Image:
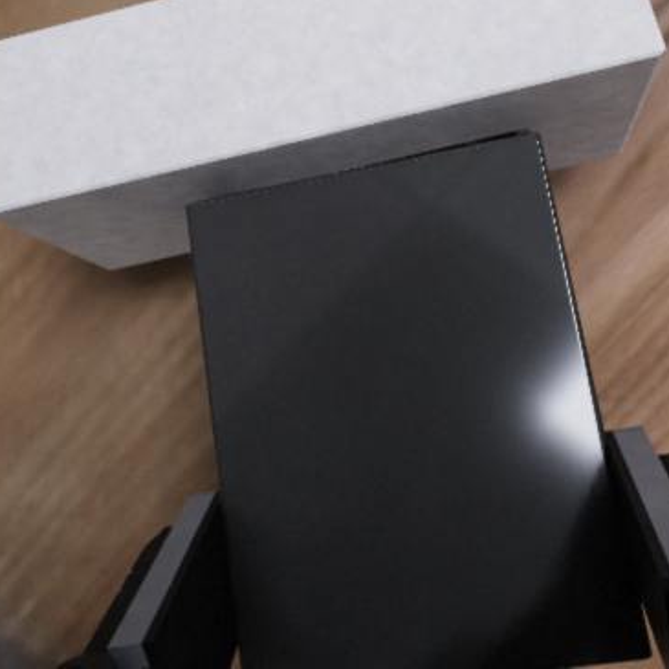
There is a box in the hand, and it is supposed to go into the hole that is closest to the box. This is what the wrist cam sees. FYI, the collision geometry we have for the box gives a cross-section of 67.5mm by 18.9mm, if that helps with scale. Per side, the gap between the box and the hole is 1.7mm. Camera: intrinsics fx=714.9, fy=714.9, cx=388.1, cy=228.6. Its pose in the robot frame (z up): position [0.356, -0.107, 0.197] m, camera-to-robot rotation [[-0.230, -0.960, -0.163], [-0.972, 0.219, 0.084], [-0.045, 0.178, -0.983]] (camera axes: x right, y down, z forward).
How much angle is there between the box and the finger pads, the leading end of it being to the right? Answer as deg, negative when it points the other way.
0

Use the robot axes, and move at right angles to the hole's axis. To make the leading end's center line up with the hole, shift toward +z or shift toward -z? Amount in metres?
0.0141 m -z

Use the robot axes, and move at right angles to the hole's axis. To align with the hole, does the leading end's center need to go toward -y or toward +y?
+y

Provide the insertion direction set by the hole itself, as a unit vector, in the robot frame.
[0.89, 0.00, -0.46]

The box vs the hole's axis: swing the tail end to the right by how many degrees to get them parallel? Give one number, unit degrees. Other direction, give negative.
1

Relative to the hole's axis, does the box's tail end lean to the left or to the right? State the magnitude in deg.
1° left

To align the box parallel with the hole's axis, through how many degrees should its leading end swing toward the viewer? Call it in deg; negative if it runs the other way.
-8

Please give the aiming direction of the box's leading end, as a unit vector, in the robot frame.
[0.94, -0.04, -0.34]

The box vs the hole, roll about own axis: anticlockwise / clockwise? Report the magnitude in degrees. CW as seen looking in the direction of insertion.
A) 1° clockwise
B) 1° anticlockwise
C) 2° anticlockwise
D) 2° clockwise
C

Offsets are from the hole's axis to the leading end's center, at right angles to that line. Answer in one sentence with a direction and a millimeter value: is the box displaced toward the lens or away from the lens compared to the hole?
It is displaced 15.9 mm toward the lens.
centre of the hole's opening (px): [368, 185]
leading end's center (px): [365, 175]
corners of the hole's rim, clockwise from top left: [194, 205], [529, 127], [525, 167], [232, 234]
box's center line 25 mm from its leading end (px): [386, 300]
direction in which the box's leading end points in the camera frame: [-0.17, -0.97, 0.18]
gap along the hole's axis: 0.0039 m
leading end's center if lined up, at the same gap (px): [371, 202]
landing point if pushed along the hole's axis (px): [361, 157]
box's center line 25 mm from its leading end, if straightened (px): [388, 297]
